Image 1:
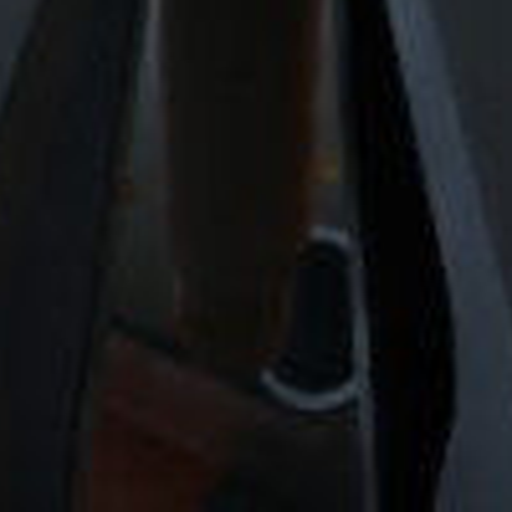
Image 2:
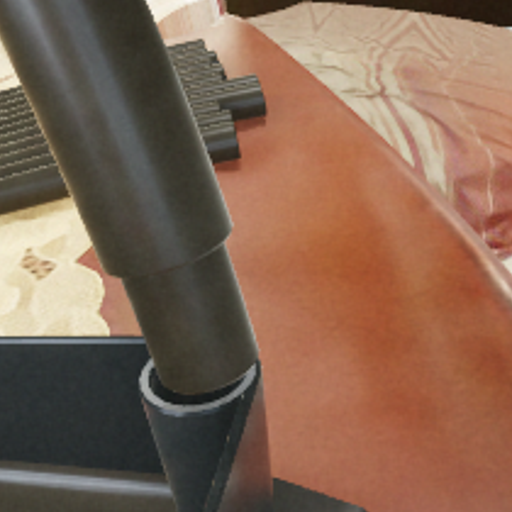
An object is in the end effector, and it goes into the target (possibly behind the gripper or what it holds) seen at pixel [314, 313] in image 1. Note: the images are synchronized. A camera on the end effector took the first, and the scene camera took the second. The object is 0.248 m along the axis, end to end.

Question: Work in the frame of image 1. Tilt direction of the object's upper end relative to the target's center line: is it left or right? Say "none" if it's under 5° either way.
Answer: Right
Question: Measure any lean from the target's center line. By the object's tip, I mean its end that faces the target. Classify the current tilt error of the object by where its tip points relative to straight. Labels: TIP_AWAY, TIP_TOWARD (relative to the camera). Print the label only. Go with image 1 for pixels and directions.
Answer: TIP_TOWARD
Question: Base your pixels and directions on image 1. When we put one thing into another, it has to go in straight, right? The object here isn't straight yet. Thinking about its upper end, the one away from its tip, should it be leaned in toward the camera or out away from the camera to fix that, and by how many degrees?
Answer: In toward the camera, 2.6 degrees.
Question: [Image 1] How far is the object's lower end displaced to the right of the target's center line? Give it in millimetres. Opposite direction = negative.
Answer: -8.8
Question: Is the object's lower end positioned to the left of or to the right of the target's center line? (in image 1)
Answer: Left
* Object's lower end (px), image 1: [233, 310]
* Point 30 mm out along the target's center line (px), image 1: [281, 179]
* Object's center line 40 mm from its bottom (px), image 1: [240, 72]
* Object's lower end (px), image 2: [210, 367]
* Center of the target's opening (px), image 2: [197, 372]
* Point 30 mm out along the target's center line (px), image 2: [150, 183]
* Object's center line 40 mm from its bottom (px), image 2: [95, 69]
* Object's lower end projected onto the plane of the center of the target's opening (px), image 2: [218, 407]
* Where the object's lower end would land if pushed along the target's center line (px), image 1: [242, 338]
